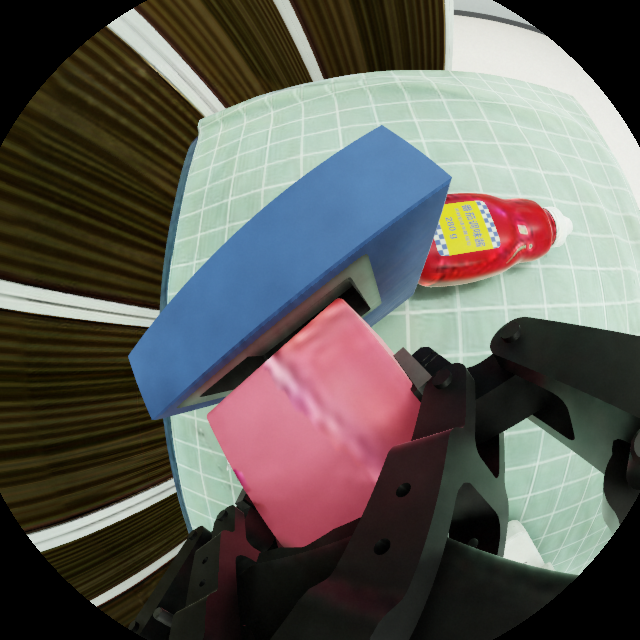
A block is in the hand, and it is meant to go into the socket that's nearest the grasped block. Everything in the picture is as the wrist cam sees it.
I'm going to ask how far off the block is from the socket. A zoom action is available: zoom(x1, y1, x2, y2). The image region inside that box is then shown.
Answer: zoom(160, 220, 460, 520)
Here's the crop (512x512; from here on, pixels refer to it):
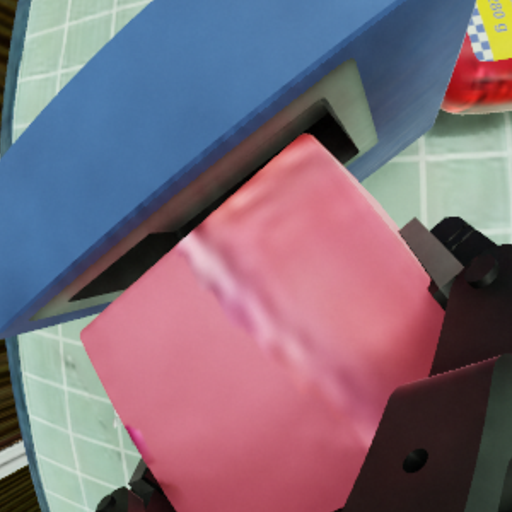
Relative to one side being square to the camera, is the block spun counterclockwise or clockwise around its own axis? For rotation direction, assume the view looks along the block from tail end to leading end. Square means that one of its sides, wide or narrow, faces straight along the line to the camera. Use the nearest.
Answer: Counterclockwise
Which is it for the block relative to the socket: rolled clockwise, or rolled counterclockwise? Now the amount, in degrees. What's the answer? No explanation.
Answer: 0 degrees
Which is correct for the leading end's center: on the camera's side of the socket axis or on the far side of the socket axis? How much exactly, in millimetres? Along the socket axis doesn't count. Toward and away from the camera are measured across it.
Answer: 3.7 mm to the far side
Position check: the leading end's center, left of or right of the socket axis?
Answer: Left
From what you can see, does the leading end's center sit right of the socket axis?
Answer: No
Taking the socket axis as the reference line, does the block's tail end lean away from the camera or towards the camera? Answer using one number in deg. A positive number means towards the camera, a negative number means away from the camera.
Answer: 11
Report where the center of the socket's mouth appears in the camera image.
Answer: (239, 215)
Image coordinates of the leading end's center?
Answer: (246, 256)
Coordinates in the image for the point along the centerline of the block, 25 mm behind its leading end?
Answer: (298, 331)
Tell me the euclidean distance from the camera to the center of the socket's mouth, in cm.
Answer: 11.5 cm
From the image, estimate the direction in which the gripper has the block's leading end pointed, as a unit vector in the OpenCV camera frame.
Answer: [-0.55, -0.72, 0.42]
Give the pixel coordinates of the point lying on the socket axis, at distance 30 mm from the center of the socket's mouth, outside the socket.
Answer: (302, 308)
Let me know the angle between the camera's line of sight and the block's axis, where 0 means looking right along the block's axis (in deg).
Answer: 72
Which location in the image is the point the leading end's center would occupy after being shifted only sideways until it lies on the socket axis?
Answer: (259, 245)
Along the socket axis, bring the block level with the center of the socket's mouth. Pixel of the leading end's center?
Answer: (227, 226)
